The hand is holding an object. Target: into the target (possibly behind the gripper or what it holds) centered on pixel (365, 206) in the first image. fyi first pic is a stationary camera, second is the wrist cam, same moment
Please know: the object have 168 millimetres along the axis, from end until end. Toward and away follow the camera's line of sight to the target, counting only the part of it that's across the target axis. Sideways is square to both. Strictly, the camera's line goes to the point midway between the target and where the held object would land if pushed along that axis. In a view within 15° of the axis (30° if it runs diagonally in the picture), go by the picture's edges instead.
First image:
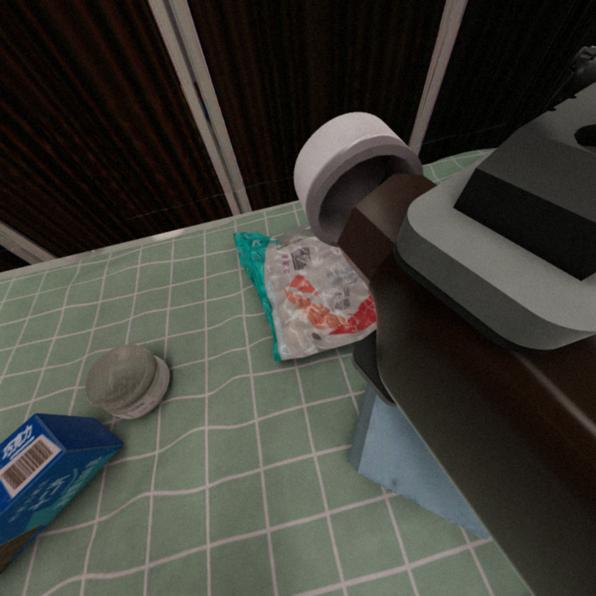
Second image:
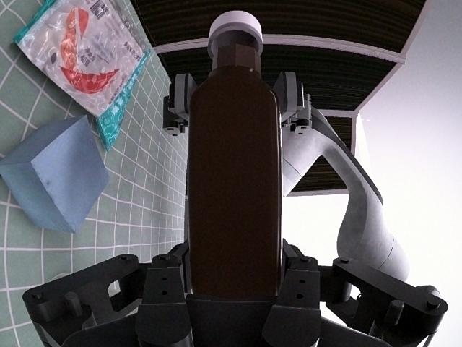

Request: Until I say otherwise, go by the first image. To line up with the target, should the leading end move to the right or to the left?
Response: left

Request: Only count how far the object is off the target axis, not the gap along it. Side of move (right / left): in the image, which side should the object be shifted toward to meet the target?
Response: Left

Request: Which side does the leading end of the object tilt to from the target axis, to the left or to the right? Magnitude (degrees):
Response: left, 11°

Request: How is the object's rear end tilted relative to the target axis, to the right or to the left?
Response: right

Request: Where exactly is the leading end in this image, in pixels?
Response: (379, 222)

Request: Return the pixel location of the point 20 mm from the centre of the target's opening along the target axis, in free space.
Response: (395, 251)

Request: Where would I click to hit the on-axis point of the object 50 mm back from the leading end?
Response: (541, 370)

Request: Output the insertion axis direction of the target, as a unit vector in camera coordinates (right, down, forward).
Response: [-0.25, -0.82, 0.51]

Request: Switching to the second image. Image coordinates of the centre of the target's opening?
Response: (235, 48)

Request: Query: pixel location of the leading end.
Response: (236, 57)

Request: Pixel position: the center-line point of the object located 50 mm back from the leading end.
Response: (236, 131)

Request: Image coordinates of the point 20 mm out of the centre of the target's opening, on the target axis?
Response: (235, 68)

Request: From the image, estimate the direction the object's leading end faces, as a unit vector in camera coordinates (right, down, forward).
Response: [0.01, -1.00, 0.02]

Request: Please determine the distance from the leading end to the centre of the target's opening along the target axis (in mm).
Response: 9 mm

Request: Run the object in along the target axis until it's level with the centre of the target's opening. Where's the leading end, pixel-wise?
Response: (236, 48)

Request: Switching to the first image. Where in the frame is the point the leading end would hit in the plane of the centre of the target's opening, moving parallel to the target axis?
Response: (367, 204)

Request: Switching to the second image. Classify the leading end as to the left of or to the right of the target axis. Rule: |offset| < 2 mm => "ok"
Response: ok

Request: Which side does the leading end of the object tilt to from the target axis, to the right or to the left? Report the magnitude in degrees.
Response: right, 1°

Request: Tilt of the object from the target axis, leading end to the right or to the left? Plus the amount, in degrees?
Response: right, 1°
